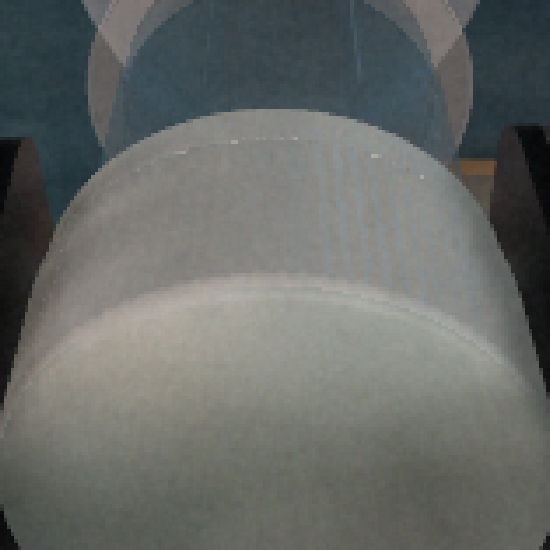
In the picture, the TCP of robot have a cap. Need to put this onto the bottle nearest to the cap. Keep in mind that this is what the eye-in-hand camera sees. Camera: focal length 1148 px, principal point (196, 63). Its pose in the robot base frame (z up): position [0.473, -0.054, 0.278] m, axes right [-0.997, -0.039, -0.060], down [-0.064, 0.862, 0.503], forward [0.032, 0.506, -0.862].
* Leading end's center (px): (272, 299)
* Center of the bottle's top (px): (277, 230)
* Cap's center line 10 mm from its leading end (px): (273, 413)
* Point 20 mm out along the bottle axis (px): (278, 466)
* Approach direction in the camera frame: [0.06, -0.50, 0.86]
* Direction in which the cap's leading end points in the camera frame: [0.05, -0.50, 0.87]
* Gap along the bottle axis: 3.7 mm
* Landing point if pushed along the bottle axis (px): (272, 263)
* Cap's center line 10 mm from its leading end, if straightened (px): (271, 414)

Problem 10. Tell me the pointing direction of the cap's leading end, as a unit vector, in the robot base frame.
[0.01, 0.01, -1.00]

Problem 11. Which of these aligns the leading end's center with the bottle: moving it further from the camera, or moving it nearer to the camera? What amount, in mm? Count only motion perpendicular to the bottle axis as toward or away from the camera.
Nearer, 2.9 mm

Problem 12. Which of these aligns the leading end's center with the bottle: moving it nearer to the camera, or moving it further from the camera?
Nearer

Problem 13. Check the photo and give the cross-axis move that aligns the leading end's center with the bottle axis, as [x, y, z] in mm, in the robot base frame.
[-0.2, -2.9, 0.0]
